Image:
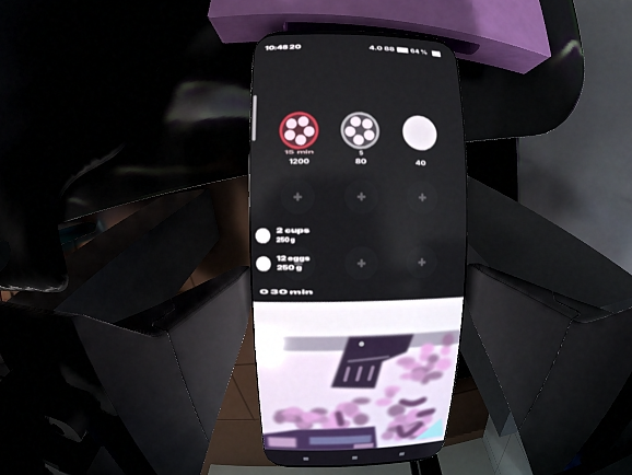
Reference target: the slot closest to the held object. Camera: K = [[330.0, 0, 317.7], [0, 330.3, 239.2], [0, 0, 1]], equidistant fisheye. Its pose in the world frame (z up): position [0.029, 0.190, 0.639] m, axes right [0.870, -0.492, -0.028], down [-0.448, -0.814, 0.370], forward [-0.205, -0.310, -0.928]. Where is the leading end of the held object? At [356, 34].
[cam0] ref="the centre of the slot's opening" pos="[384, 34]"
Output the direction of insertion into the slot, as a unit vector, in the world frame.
[0.50, 0.81, -0.30]
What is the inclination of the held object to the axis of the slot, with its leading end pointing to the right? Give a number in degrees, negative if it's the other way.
-3
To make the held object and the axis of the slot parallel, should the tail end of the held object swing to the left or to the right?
left
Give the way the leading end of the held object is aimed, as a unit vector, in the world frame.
[0.46, 0.83, -0.31]
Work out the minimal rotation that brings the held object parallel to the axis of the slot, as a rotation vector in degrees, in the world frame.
[0, -1, -3]
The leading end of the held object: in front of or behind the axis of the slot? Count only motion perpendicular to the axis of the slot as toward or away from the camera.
in front
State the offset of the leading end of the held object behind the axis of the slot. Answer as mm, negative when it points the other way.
-3.3
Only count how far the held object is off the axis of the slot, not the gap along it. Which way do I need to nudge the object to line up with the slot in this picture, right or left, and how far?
Right, 10.2 mm
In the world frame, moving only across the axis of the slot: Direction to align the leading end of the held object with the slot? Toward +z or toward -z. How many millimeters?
1.8 mm -z
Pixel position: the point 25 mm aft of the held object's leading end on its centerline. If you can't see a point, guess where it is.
[359, 96]
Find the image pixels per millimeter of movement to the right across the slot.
2.7
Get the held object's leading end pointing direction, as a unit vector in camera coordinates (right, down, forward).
[-0.01, -1.00, -0.07]
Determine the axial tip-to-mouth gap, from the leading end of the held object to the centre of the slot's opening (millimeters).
2.2
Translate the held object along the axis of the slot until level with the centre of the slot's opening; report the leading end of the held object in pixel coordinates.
[356, 29]
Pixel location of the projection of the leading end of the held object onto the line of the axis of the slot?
[384, 39]
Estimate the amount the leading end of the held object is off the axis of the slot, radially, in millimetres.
10.7
